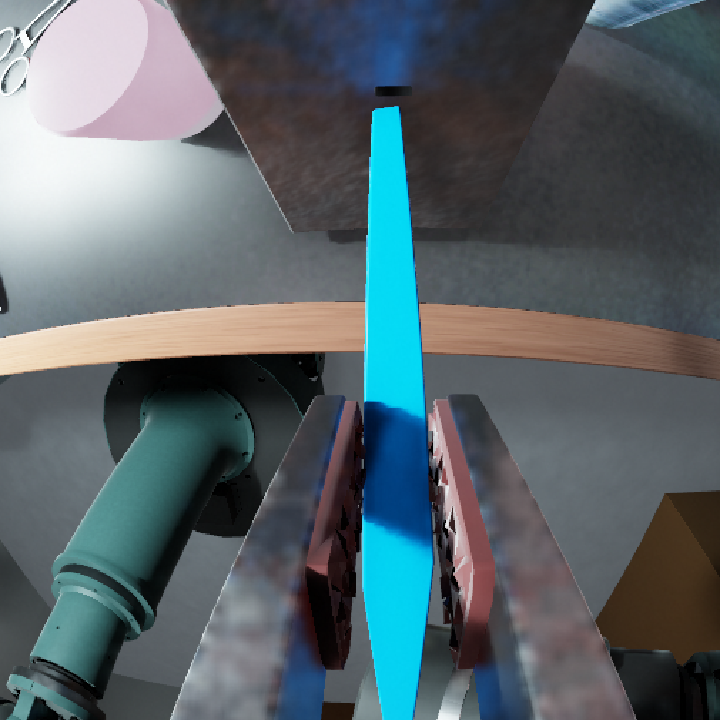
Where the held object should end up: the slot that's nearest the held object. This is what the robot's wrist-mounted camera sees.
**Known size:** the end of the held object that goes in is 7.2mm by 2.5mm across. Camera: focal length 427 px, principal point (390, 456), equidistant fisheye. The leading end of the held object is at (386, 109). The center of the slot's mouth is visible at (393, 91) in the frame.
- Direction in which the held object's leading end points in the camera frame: [-0.02, -1.00, -0.06]
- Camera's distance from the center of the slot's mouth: 10.5 cm
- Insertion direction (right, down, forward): [-0.02, -1.00, -0.09]

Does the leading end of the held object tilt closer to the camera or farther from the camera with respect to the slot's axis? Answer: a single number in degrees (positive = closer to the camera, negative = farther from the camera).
-2

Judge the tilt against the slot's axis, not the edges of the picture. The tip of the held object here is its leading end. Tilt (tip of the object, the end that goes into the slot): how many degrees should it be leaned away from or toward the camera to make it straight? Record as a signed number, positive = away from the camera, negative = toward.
-2°
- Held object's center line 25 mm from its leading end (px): (389, 196)

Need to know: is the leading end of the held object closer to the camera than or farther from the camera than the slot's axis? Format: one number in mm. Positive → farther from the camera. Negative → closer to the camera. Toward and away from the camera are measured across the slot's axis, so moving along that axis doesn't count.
3

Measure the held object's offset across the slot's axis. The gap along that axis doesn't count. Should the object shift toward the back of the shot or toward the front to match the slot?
Toward the front
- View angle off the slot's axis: 46°
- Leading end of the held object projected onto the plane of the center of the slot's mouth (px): (386, 99)
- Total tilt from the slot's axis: 2°
